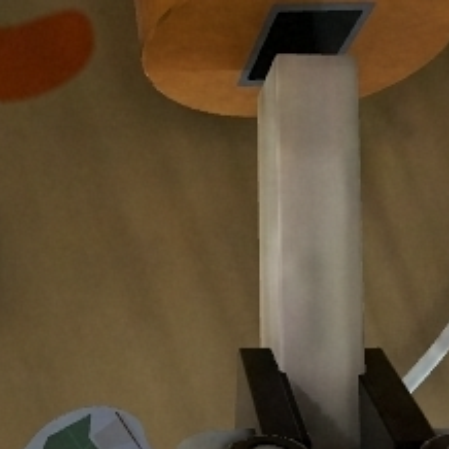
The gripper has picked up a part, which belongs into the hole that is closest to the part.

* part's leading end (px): (304,76)
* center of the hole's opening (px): (302,47)
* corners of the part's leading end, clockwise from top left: (275,52), (357,54), (329,97), (256,96)
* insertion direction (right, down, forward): [-0.12, -0.96, 0.24]
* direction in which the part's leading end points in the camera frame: [-0.01, -0.99, 0.11]
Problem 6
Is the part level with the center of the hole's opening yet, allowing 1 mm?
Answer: no
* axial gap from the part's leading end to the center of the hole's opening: 7.7 mm
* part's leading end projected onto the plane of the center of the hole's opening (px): (297,38)
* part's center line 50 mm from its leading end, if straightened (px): (348,345)
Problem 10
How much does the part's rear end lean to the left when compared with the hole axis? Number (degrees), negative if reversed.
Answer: 8
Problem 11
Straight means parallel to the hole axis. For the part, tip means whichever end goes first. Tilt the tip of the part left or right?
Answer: Left
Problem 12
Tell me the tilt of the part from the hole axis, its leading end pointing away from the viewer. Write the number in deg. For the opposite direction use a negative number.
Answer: -7
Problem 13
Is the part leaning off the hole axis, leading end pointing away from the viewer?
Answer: no
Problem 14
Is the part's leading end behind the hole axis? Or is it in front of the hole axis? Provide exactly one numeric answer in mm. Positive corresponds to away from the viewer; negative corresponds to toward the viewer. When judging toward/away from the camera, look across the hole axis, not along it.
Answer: -3.5
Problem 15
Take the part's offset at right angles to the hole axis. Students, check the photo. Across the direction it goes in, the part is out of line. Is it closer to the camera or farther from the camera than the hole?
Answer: Closer
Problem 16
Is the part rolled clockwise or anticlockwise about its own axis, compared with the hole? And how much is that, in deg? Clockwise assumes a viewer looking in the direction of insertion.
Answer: anticlockwise, 6 degrees
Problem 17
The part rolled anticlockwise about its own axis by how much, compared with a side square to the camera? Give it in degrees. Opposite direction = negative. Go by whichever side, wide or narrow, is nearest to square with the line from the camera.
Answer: -11
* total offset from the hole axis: 3.5 mm
